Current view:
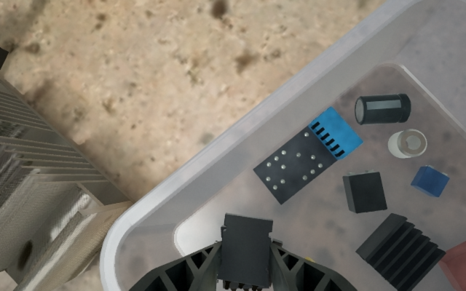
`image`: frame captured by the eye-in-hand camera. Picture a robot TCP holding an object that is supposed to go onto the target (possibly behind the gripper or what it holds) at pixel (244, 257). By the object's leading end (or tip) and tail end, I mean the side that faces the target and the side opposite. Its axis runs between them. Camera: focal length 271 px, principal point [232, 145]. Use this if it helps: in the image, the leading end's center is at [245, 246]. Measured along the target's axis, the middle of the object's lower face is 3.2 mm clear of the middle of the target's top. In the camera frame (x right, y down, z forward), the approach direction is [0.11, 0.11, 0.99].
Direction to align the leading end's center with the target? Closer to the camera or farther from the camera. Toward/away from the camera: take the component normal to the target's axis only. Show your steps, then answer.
Leading end at [245, 246], target at [244, 257]
Gap along the axis ≈ 3.2 mm
Pushed straight on, it lands at [246, 244]
Its miss has a component of 12.3 px closer to the camera
Scale that way ≈ 2.41 px/mm
Offset = 12.3 / 2.41 = 5.1 mm
Answer: farther
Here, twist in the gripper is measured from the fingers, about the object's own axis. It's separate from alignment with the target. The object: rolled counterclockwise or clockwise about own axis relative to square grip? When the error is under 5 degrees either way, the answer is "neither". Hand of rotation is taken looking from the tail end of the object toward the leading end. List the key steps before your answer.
Across its leading end, its midline runs from [222, 243] to [269, 250]
Square in the fingers, that would run from [222, 246] to [269, 247]
So it's rolled about 7° clockwise
Answer: clockwise
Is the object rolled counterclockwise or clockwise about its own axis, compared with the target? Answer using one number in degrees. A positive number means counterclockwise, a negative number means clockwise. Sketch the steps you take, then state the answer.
Across its leading end, its midline runs from [222, 243] to [269, 250]
Matched to the target, that would run from [222, 247] to [269, 246]
So it's rolled about 10° clockwise
Answer: -10
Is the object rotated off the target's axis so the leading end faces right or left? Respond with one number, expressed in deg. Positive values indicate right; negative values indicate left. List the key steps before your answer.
Leading end at [245, 246]
10 mm back along its center line: [244, 253]
If it were straight, that would be at [243, 253]
The difference has a component of 0.7 px right
At about 2.67 px/mm, that's 0.7 / 2.67 = 0.3 mm
Its tail end leans asin(0.3 / 10) = 2° that way, so its leading end points left
Answer: -2
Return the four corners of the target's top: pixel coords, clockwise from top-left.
[220, 226], [266, 225], [269, 289], [222, 289]
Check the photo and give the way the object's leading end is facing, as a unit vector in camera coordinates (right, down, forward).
[0.08, 0.12, 0.99]
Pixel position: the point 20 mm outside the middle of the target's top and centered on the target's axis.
[240, 274]
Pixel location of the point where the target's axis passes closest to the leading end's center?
[243, 259]
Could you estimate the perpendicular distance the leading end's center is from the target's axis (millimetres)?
5.1 mm
